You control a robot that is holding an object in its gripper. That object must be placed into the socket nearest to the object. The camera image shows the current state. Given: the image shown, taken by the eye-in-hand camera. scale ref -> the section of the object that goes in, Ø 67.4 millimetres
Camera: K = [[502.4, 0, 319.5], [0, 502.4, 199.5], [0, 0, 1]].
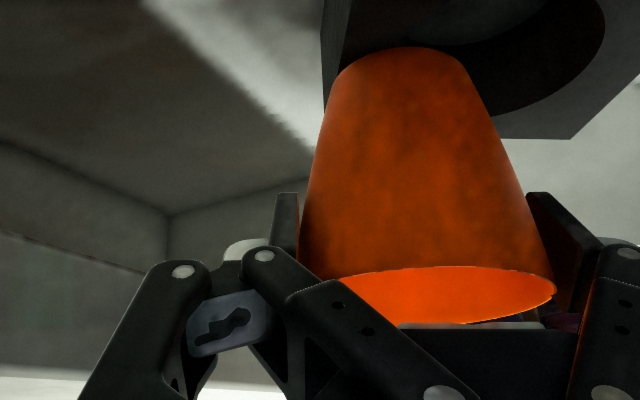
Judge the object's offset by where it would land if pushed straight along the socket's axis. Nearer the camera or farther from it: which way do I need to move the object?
Nearer the camera.

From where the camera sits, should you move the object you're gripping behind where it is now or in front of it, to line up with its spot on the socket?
In front

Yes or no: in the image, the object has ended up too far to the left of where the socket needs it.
Yes

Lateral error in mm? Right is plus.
-33.3 mm

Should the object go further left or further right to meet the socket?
right
